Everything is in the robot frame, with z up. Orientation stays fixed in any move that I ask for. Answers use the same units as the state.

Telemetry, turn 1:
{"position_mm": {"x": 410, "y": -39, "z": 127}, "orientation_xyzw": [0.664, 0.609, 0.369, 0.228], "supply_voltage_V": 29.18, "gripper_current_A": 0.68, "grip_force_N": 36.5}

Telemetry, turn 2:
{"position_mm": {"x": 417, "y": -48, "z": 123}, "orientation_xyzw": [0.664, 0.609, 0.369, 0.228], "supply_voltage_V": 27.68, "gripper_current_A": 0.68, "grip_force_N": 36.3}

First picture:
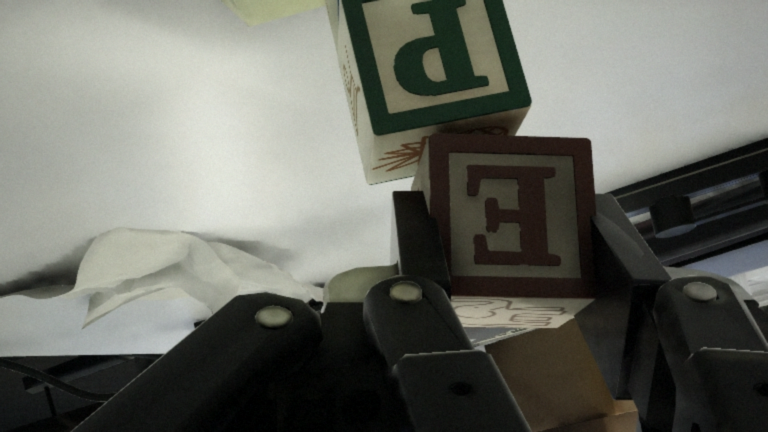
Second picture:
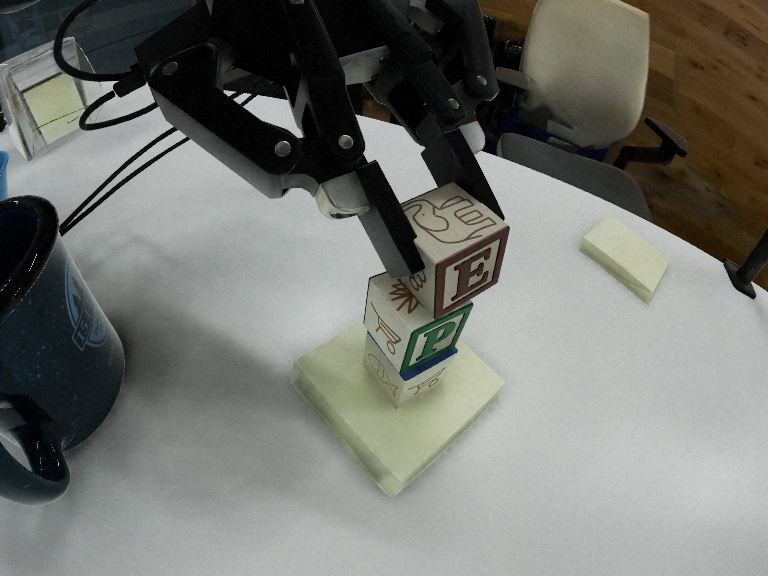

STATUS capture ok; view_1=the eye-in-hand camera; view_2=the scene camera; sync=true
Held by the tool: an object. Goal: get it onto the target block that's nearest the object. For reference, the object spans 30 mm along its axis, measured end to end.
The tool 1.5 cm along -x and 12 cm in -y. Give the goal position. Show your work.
Now at {"x": 417, "y": -48, "z": 123}
Move by {"x": -15, "y": -120, "z": 0}
x: 417 - 15 = 402
y: -48 - 120 = -168
z: 123 + 0 = 123
Final answer: {"x": 402, "y": -168, "z": 123}
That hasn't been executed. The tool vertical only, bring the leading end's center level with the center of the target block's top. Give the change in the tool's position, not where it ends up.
{"x": 0, "y": 0, "z": -5}
